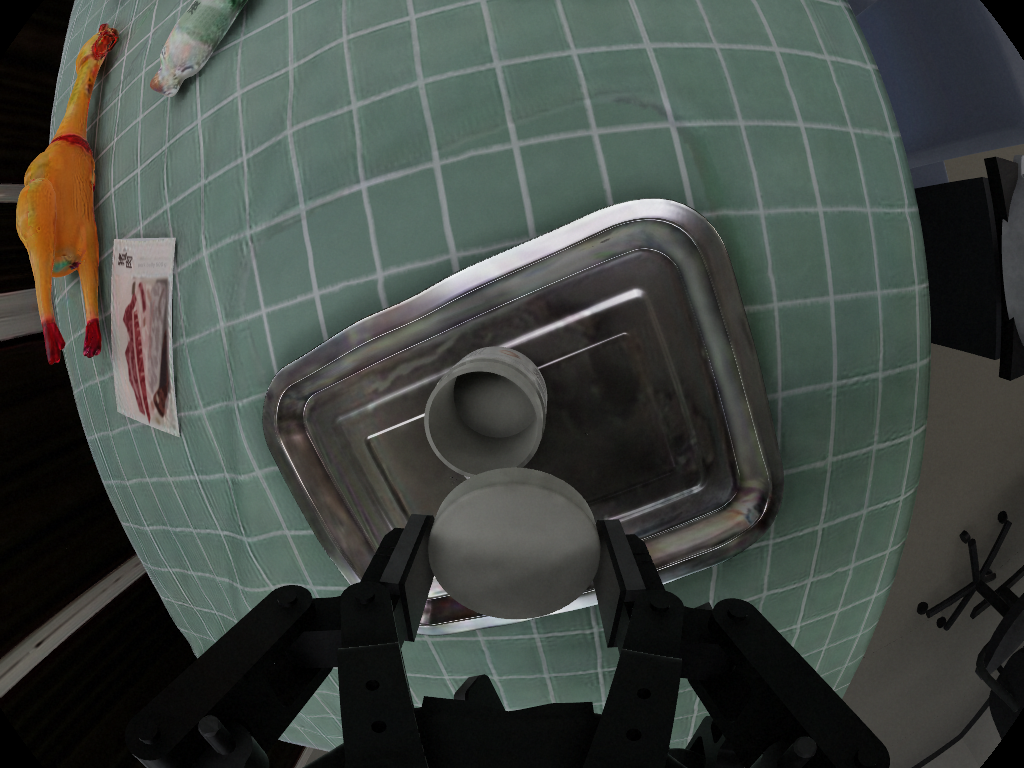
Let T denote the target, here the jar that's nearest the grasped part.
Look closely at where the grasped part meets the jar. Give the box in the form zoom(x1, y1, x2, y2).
zoom(300, 250, 730, 680)
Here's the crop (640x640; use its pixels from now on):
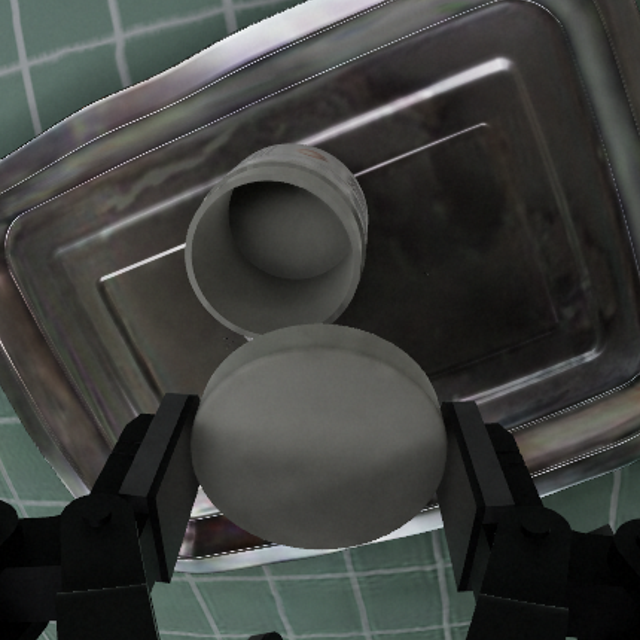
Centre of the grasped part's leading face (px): [319, 431]
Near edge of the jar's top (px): [293, 176]
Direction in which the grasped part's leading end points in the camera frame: [0.03, -0.24, 0.97]
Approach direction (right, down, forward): [0.09, -0.23, 0.97]
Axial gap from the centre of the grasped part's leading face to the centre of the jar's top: 34.6 mm
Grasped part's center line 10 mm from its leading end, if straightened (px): [315, 458]
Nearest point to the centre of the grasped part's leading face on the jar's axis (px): [243, 317]
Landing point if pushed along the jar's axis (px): [331, 358]

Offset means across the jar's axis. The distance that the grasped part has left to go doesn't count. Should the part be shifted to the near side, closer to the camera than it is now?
Yes

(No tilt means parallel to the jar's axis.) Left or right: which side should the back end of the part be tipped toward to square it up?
Left

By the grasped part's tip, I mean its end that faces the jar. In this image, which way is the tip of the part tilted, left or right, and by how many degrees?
Left, 4 degrees
